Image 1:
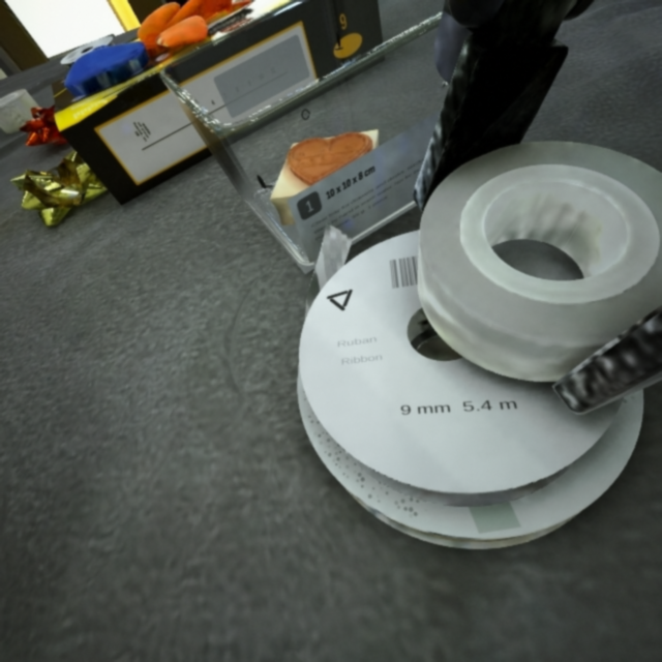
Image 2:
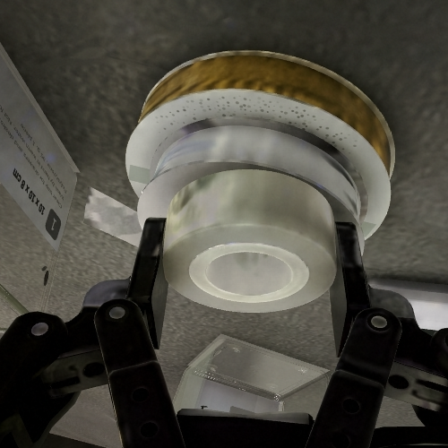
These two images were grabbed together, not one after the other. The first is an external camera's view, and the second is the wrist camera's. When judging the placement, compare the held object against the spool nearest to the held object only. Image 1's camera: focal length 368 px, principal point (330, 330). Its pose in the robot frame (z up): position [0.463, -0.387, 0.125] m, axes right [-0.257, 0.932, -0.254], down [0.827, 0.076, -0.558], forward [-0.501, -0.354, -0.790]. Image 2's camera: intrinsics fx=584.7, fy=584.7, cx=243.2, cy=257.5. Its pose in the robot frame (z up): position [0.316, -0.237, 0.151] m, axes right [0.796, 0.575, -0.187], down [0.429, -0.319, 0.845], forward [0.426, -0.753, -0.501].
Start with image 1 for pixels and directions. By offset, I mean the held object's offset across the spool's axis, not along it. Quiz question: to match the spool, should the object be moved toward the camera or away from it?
Toward it

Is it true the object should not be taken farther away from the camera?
Yes

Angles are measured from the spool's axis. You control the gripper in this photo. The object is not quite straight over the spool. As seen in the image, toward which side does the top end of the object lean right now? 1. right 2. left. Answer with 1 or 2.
1

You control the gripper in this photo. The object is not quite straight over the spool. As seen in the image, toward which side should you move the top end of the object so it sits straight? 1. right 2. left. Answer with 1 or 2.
2

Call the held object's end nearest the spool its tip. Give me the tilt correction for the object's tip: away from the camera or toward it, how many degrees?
Toward the camera, 7°

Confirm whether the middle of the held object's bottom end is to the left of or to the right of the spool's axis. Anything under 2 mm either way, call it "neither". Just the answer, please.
right
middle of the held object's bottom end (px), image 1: (523, 278)
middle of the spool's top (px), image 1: (443, 329)
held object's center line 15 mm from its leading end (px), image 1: (542, 238)
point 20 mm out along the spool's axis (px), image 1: (442, 280)
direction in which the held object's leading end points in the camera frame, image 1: [0.18, 0.45, 0.88]
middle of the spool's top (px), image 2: (248, 238)
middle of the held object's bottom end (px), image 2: (247, 222)
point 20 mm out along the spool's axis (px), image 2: (237, 286)
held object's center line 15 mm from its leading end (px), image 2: (245, 261)
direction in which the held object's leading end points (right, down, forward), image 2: [0.03, -0.85, 0.52]
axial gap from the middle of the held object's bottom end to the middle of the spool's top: 8 mm
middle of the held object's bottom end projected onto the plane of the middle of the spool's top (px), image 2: (251, 202)
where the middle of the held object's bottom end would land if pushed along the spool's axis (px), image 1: (518, 297)
